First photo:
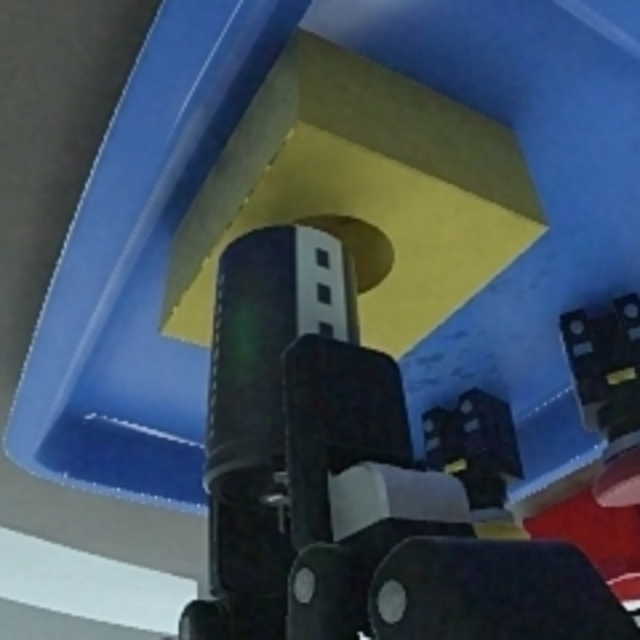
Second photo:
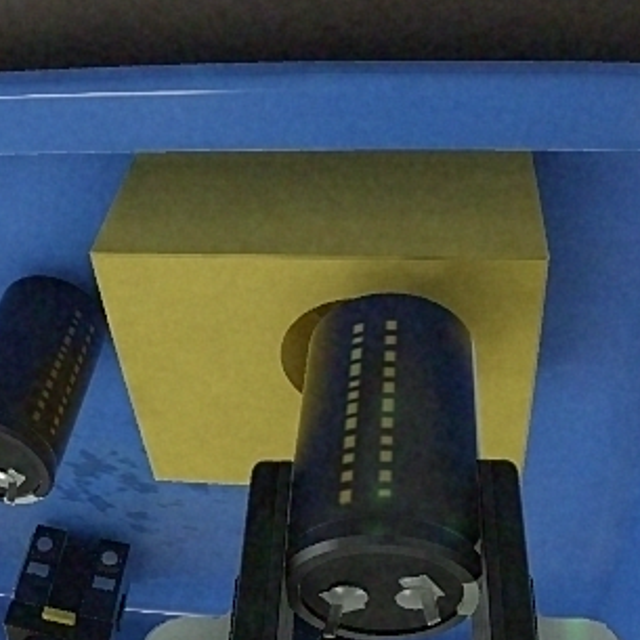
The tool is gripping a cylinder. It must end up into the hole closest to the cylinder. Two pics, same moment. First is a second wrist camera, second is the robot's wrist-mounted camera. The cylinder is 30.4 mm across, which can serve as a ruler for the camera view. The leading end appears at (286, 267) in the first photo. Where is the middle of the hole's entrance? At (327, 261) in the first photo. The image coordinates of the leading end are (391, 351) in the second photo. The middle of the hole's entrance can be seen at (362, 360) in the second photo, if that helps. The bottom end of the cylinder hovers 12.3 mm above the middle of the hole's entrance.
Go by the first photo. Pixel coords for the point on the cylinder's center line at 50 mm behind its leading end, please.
(287, 481)

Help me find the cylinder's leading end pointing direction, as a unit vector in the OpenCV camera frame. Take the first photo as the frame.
[-0.03, -0.72, 0.69]

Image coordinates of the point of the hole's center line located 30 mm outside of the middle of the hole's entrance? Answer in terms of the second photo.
(353, 476)

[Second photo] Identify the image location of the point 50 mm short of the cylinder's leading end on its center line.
(382, 585)

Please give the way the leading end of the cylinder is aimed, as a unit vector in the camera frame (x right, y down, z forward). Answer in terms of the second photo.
[0.05, -0.59, 0.81]

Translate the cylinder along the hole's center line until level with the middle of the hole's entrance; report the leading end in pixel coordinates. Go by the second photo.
(393, 307)

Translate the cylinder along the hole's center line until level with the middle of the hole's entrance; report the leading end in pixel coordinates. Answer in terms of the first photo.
(286, 227)

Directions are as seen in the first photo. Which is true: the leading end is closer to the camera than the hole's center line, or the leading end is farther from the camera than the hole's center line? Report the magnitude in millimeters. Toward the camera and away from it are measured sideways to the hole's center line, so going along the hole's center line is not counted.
Closer, 13 mm

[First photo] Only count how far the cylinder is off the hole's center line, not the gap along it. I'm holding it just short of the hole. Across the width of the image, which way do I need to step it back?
To the right.

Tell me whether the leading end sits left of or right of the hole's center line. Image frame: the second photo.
Right

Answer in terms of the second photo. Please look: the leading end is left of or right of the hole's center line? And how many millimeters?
Right, 5 mm
